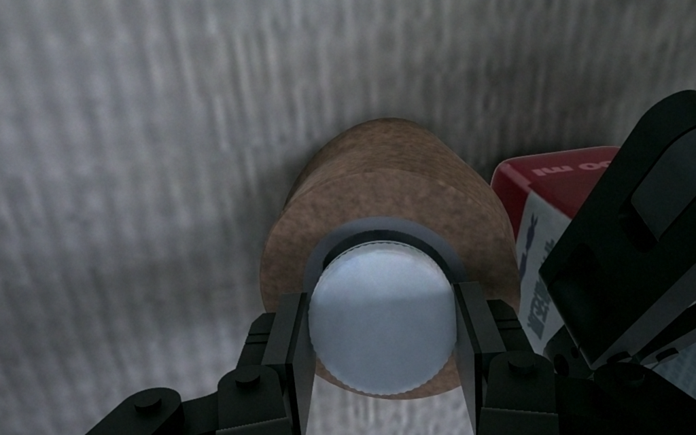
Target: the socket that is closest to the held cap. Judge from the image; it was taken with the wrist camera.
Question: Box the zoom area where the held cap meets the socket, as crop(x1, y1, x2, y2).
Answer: crop(270, 145, 560, 435)
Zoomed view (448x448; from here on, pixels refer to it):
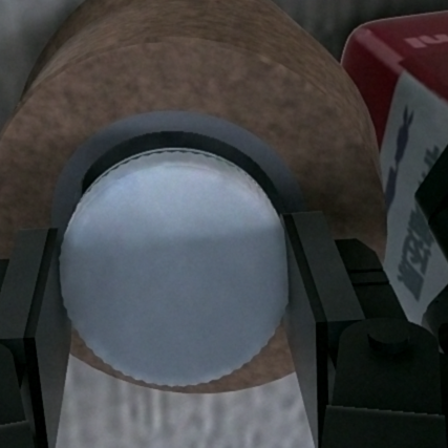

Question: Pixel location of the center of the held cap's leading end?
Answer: (175, 255)

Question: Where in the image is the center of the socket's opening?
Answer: (178, 230)

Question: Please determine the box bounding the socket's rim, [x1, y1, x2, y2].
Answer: [72, 131, 287, 322]

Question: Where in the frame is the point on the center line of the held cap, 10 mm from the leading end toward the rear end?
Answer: (175, 271)

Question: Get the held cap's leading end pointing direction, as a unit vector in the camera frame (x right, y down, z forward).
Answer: [0.05, -0.12, 0.99]

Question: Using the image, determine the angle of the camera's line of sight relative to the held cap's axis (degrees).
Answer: 14.8°

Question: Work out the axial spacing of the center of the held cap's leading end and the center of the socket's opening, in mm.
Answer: 9.0 mm

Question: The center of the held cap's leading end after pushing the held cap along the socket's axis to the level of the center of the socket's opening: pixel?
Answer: (181, 230)

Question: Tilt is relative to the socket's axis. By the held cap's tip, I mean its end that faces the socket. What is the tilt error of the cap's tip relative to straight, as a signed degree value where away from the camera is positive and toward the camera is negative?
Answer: +17.6°

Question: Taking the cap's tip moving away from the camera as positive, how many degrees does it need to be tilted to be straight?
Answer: -17.6°

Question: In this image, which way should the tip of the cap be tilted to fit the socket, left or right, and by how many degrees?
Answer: Right, 3.7 degrees

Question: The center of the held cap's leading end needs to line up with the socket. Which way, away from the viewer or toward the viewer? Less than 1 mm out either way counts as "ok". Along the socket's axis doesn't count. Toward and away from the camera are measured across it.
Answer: ok

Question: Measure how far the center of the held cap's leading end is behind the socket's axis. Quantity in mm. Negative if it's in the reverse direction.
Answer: -0.2

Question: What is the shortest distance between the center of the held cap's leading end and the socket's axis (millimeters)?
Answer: 0.5 mm
